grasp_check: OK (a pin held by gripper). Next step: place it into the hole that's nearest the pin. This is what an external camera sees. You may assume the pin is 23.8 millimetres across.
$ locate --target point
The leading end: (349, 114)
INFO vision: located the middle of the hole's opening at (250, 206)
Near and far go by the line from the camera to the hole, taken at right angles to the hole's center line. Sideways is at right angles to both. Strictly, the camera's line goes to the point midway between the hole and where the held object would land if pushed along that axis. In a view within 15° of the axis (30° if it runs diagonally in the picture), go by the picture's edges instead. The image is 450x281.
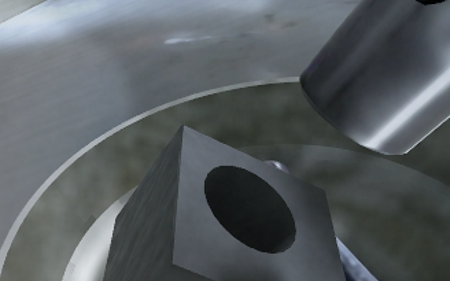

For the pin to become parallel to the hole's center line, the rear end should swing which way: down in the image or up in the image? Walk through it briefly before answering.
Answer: Leading end at (349, 114)
10 mm back along its center line: (394, 68)
If it were straight, that would be at (396, 71)
The difference has a component of 3.2 px up in the image
At about 5.95 px/mm, that's 3.2 / 5.95 = 0.5 mm
Its rear end leans asin(0.5 / 10) = 3° that way, so its leading end points down in the image
So: down

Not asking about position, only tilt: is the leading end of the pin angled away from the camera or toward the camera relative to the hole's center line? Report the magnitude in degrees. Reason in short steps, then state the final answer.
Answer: Leading end at (349, 114)
10 mm back along its center line: (394, 68)
If it were straight, that would be at (396, 71)
The difference has a component of 0.9 px away from the camera
At about 1.66 px/mm, that's 0.9 / 1.66 = 0.5 mm
Its rear end leans asin(0.5 / 10) = 3° that way, so its leading end points toward the camera
So: toward, 3°
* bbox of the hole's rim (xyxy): [204, 165, 296, 253]
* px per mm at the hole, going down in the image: 4.2
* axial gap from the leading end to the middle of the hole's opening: 30.1 mm
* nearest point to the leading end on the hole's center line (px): (350, 115)
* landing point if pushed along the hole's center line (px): (249, 205)
